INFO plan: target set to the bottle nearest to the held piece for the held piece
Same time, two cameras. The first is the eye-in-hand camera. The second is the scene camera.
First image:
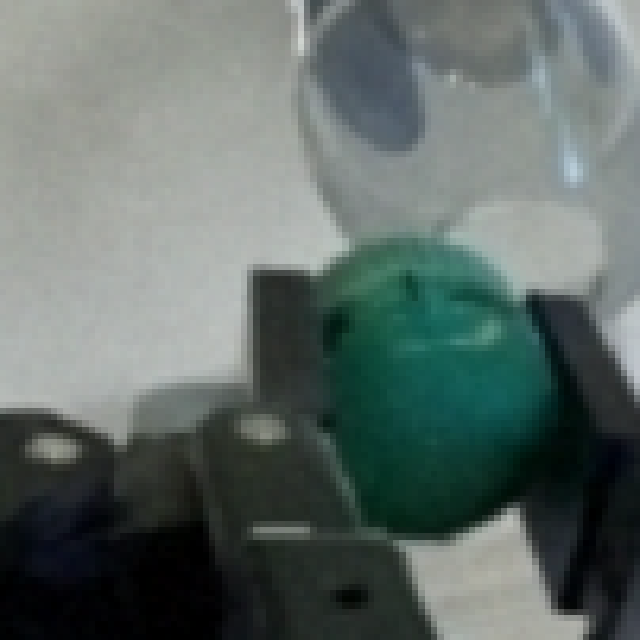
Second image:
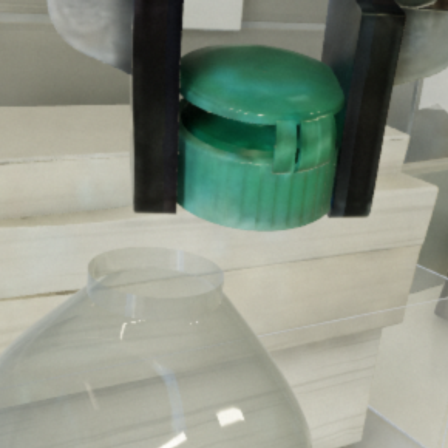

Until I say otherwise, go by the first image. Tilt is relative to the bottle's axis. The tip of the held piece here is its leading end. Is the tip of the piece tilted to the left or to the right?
The tip is tilted to the left.
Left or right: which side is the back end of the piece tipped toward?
Right
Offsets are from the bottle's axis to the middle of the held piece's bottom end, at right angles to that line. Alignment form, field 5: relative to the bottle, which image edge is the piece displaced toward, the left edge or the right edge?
Left edge
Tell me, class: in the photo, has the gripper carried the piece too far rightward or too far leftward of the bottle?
It has carried it too far leftward.
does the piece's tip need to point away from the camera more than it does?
no
